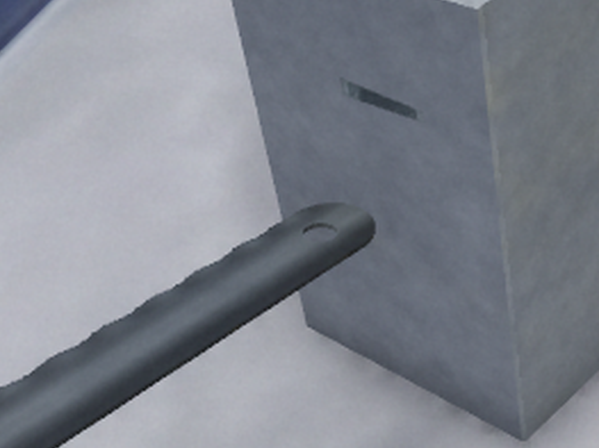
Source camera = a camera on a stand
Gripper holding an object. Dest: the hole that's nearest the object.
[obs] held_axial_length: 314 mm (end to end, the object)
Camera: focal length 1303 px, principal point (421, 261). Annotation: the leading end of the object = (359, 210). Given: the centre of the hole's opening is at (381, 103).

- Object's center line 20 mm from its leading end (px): (235, 287)

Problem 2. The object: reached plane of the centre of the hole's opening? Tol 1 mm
No
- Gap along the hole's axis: 13.8 mm
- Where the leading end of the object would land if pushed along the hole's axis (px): (437, 153)
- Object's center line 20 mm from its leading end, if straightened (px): (232, 303)

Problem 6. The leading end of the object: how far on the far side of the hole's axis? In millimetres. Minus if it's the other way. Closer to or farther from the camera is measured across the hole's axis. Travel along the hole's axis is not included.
-3.6

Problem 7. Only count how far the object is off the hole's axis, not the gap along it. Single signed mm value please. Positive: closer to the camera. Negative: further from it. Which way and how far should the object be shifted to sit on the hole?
-3.6

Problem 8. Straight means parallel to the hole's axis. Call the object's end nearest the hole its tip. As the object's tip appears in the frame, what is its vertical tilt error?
Tip tilted down

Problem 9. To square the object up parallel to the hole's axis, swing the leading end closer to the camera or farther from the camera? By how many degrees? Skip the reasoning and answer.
7° closer

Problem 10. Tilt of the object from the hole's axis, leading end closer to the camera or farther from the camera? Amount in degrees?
7° farther
